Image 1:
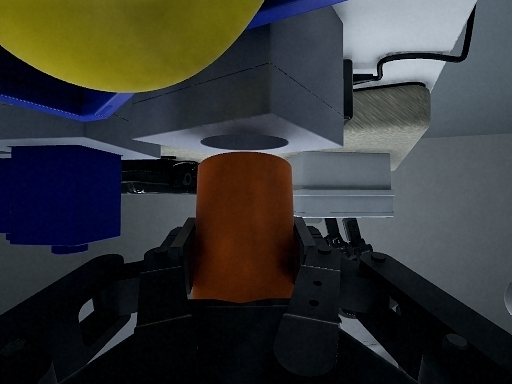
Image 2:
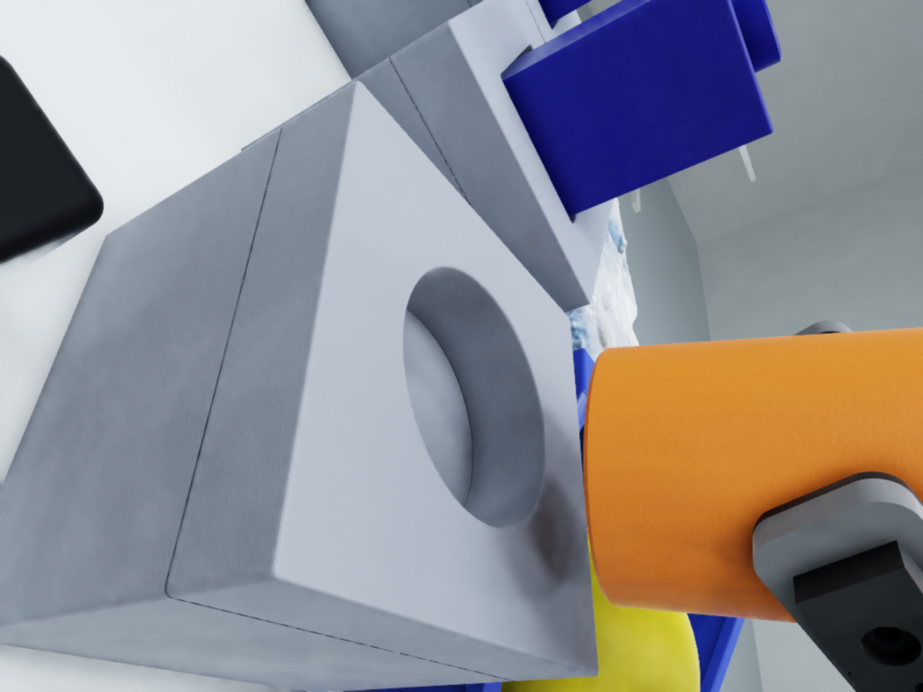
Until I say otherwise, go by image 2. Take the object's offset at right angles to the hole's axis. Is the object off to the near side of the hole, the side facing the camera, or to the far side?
far
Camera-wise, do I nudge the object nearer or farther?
nearer
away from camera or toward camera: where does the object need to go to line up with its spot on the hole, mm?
toward camera, 9.9 mm
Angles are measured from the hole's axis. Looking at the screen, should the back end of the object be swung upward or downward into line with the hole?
upward
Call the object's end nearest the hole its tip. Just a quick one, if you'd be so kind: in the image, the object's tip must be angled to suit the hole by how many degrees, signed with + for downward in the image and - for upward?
+13°
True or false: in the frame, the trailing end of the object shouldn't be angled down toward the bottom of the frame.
True
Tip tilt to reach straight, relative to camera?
6° away from the camera.
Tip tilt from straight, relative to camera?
6° toward the camera.
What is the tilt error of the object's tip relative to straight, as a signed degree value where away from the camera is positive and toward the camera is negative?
-6°
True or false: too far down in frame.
True
